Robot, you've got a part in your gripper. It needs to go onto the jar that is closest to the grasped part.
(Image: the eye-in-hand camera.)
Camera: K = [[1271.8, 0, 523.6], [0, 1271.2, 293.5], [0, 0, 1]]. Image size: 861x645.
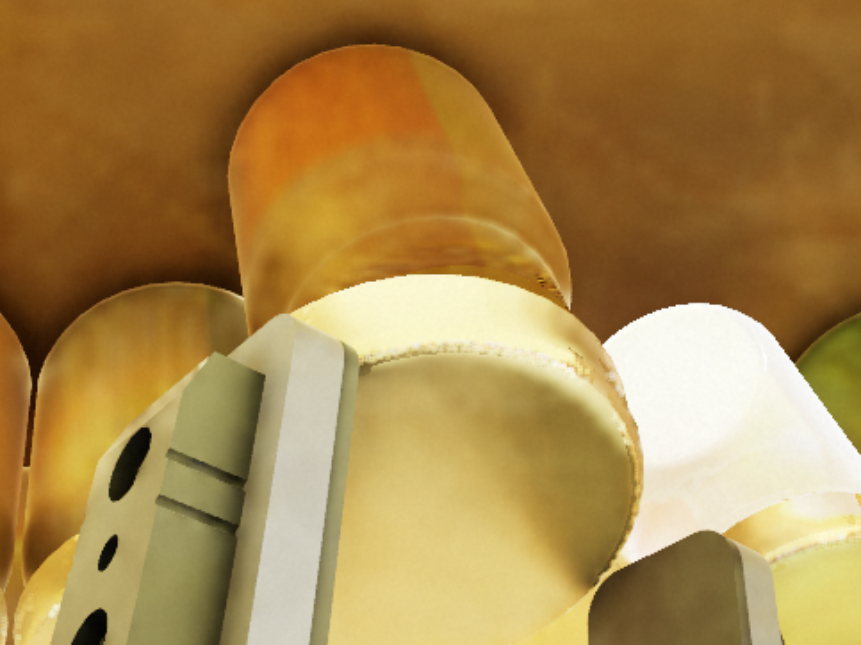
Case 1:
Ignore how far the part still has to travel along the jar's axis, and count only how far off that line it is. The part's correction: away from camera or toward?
Away from the camera.
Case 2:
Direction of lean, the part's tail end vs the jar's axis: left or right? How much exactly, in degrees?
Left, 1°
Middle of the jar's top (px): (442,396)
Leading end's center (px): (411,461)
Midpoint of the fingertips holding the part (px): (490,514)
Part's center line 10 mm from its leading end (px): (427,521)
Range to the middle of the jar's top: 18.1 cm
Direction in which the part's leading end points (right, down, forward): [-0.24, -0.54, 0.81]
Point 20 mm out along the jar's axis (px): (473,489)
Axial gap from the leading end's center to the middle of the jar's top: 30.4 mm
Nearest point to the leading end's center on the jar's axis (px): (492,545)
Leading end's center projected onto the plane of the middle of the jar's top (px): (370,314)
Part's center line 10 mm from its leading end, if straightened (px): (428,520)
